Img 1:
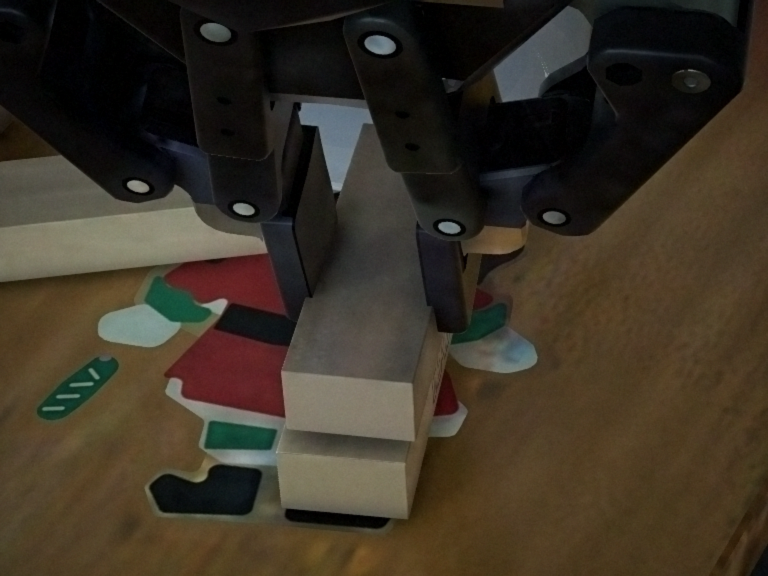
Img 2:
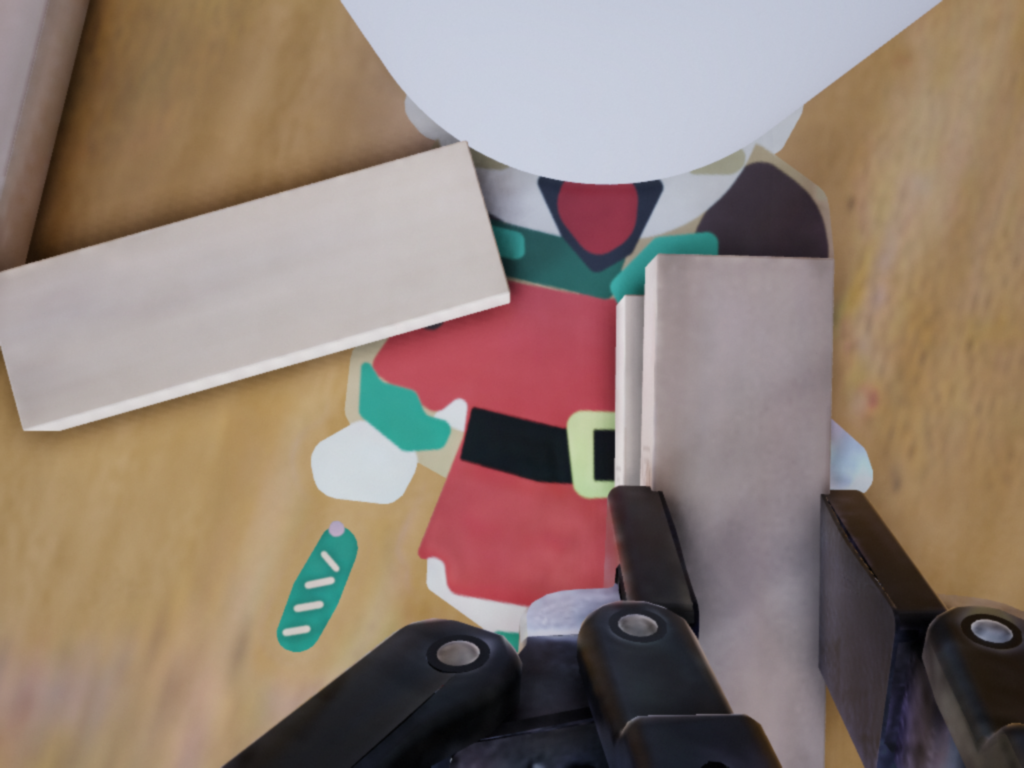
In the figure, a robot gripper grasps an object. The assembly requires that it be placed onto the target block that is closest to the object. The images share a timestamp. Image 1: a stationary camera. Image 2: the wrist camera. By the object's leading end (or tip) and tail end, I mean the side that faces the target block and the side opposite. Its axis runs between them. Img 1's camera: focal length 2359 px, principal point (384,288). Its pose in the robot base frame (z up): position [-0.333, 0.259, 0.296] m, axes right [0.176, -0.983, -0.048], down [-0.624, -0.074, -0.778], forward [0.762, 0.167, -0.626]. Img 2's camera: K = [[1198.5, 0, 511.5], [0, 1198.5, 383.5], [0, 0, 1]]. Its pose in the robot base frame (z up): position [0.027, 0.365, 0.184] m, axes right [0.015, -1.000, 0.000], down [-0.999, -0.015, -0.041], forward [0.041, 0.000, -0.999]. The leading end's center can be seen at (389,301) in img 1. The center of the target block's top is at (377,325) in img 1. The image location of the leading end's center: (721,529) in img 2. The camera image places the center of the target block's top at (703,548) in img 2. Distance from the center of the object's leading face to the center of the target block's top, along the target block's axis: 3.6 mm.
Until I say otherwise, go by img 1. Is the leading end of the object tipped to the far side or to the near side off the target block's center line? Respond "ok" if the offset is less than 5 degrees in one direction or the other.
ok
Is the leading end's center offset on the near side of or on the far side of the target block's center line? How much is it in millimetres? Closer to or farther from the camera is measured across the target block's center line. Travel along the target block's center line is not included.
2.7 mm to the far side
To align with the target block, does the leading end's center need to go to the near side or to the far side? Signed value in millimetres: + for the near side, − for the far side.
2.7
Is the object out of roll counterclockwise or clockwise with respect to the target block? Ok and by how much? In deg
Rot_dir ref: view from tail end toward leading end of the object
1 degree clockwise
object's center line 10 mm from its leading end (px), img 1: (387,261)
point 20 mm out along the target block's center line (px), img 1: (371,243)
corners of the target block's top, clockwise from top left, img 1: (351,203), (469,211), (406,465), (272,453)
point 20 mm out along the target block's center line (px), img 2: (727,563)
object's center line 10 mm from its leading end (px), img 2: (734,536)
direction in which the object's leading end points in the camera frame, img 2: [0.00, 0.02, 1.00]
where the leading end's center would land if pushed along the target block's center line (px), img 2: (717,527)
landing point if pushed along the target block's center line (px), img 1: (390,315)
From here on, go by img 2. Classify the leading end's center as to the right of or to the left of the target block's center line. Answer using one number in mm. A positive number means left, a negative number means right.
-2.1
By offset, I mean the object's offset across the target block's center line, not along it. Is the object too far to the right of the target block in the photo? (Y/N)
Y
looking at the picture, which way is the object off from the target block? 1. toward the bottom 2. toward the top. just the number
2
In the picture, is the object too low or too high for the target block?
It's too high in the picture.
